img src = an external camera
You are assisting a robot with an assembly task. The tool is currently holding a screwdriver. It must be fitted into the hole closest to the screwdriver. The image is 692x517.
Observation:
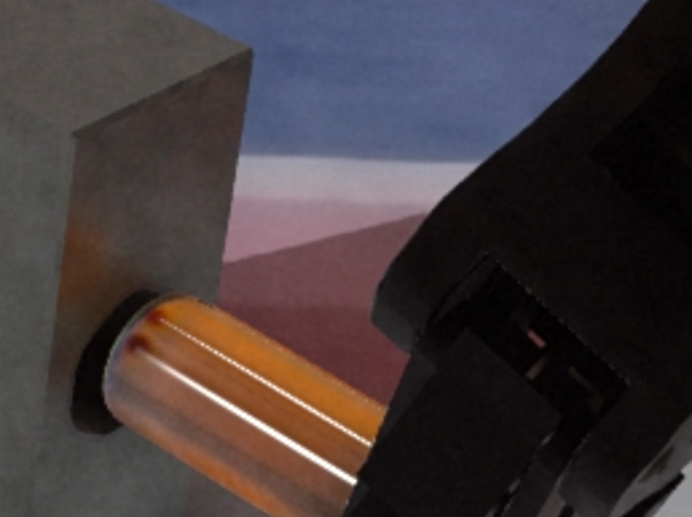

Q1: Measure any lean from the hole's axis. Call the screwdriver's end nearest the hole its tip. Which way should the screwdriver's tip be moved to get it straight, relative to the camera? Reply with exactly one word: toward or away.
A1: away
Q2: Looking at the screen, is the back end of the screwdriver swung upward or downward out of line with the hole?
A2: downward
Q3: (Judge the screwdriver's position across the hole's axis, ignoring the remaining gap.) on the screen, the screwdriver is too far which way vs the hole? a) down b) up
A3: b
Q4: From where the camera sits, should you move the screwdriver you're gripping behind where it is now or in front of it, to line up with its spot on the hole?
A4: Behind
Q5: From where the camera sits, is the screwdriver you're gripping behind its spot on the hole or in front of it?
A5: In front
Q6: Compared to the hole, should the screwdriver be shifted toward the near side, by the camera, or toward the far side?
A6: Toward the far side, 1.8 mm.
